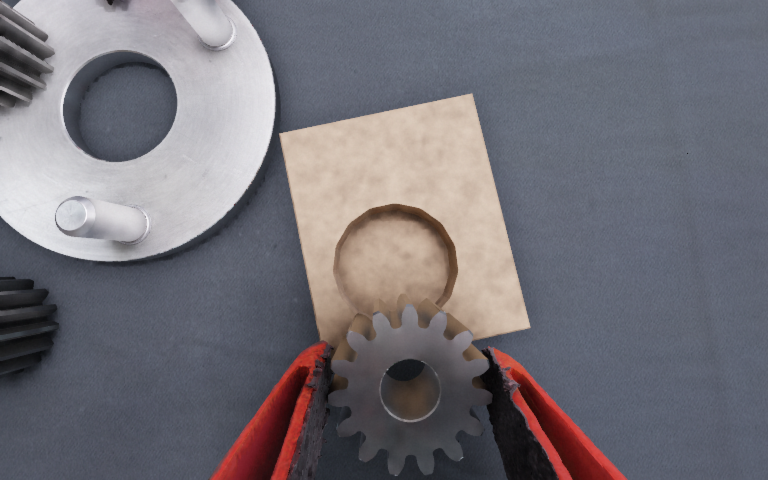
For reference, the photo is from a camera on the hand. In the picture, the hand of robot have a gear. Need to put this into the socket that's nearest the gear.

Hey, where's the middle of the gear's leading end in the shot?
(403, 357)

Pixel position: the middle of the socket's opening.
(395, 265)

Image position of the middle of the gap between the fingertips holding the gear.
(405, 364)

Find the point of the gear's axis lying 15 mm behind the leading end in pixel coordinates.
(407, 374)

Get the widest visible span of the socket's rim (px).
125

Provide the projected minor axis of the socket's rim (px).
123

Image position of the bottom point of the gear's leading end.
(403, 423)

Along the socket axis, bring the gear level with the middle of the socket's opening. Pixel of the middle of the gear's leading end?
(402, 355)

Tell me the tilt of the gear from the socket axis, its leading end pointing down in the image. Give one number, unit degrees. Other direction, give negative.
-1

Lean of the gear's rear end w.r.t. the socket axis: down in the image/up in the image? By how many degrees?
1 deg down

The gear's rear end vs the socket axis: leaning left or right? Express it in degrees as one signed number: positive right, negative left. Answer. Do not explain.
0

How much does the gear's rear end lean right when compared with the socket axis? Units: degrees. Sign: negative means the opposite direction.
0

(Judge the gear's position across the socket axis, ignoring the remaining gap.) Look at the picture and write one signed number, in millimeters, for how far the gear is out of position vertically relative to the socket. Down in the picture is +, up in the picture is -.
+31 mm

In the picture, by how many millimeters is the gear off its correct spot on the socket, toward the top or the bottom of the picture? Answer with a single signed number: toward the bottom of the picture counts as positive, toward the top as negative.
+31 mm
